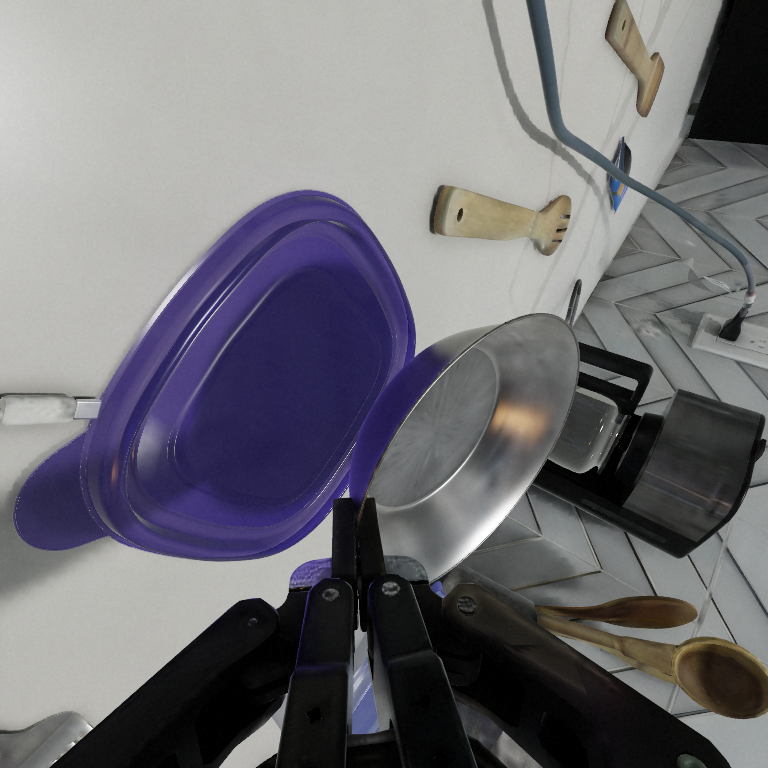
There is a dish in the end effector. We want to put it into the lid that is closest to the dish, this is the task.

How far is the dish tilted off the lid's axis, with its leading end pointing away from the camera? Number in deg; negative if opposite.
10

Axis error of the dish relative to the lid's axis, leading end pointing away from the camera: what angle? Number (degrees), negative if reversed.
10

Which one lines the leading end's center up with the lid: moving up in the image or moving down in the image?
Down

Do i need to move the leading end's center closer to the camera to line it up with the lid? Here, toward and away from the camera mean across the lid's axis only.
Yes

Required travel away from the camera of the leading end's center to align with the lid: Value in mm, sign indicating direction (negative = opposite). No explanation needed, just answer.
-13

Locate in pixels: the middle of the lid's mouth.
(315, 407)

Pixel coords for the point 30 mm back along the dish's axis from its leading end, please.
(485, 467)

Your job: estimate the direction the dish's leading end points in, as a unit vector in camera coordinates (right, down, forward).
[-0.63, -0.45, 0.63]

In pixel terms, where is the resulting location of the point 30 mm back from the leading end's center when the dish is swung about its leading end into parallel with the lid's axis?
(493, 459)

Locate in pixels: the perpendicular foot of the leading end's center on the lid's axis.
(406, 459)

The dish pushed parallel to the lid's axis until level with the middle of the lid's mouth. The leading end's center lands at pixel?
(344, 383)
